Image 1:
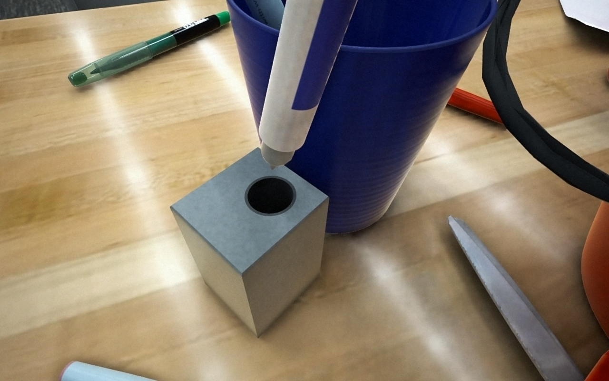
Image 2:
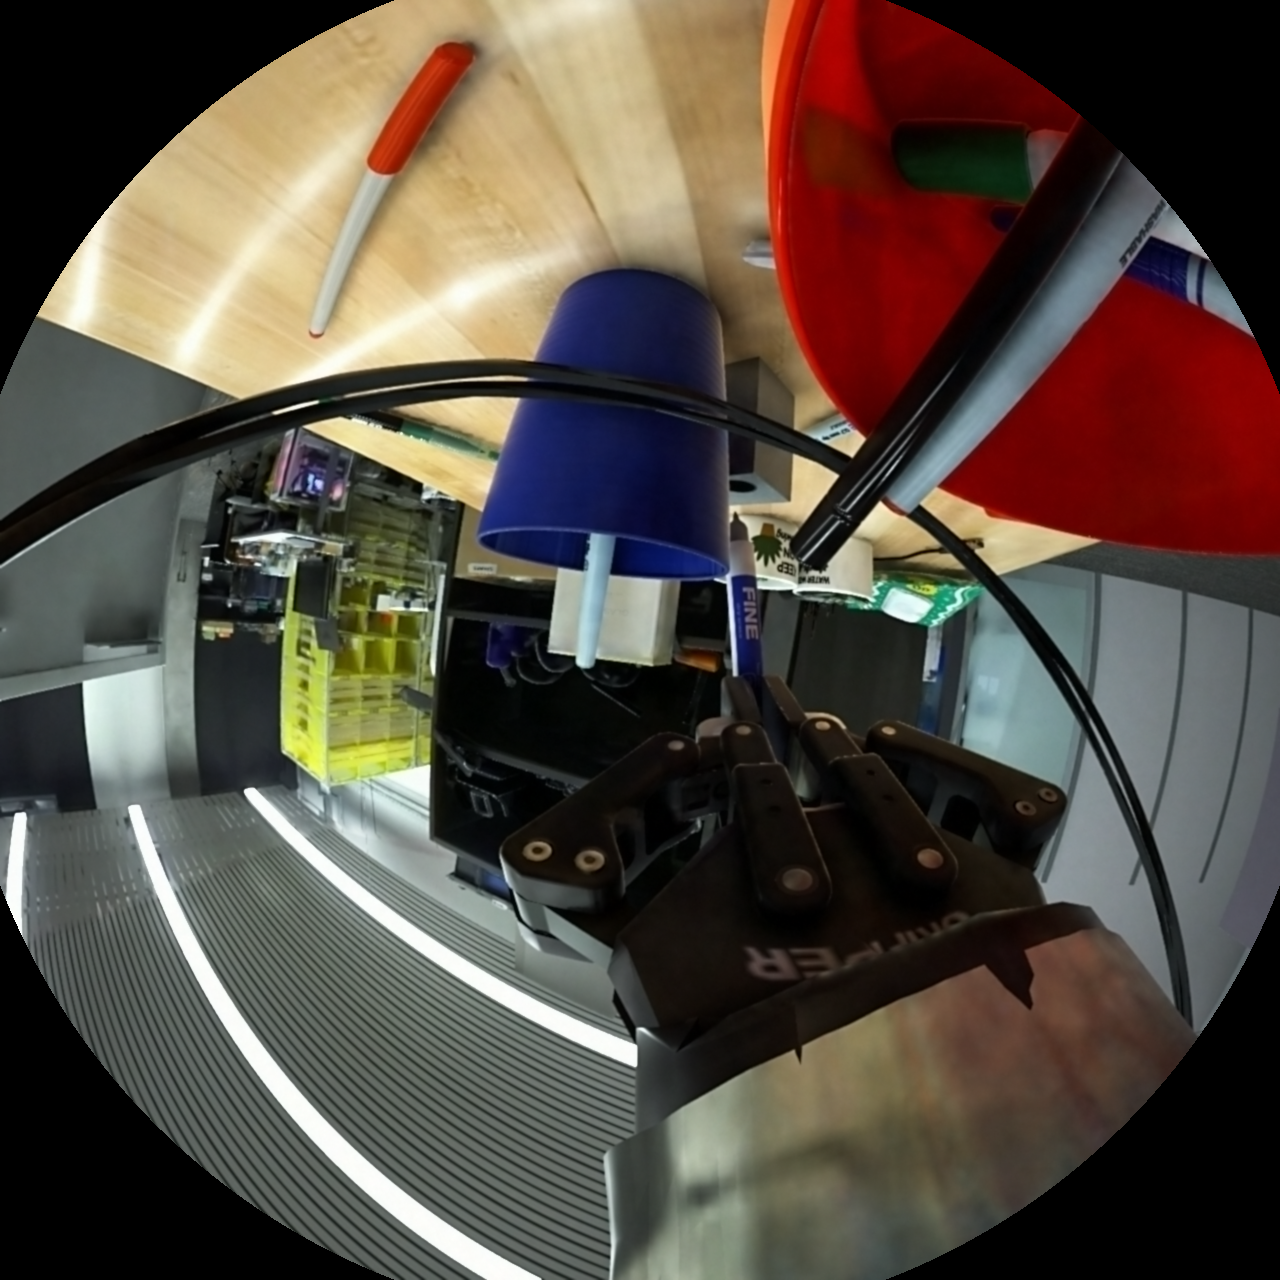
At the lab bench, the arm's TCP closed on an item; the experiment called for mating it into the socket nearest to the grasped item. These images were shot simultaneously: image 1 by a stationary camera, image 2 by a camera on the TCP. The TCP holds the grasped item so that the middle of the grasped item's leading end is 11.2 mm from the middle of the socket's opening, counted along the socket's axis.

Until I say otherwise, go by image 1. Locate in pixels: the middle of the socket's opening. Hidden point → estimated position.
x=270, y=195

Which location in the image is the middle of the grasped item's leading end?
x=272, y=168

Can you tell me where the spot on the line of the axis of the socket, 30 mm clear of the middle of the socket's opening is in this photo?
x=264, y=115

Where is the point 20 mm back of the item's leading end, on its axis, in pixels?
x=286, y=118

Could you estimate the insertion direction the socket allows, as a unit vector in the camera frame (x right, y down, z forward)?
[-0.02, 0.64, 0.77]

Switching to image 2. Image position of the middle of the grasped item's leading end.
x=735, y=511

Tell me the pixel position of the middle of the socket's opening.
x=737, y=486

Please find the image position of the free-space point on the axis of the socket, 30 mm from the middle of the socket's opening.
x=731, y=558

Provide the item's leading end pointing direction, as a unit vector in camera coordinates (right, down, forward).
[-0.02, -0.98, 0.20]

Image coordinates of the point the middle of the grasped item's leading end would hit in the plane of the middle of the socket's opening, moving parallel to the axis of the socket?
x=737, y=485

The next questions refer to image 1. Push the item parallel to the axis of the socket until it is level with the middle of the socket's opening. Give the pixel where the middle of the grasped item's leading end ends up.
x=273, y=193

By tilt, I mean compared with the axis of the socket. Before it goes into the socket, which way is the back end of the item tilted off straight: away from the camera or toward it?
The back end is tilted 8° toward the camera.

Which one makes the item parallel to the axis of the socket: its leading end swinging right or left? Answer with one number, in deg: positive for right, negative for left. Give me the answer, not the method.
12

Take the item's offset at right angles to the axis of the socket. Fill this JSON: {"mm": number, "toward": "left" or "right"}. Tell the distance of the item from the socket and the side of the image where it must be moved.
{"mm": 1.0, "toward": "left"}

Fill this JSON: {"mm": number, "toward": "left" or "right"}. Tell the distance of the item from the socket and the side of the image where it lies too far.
{"mm": 1.0, "toward": "right"}
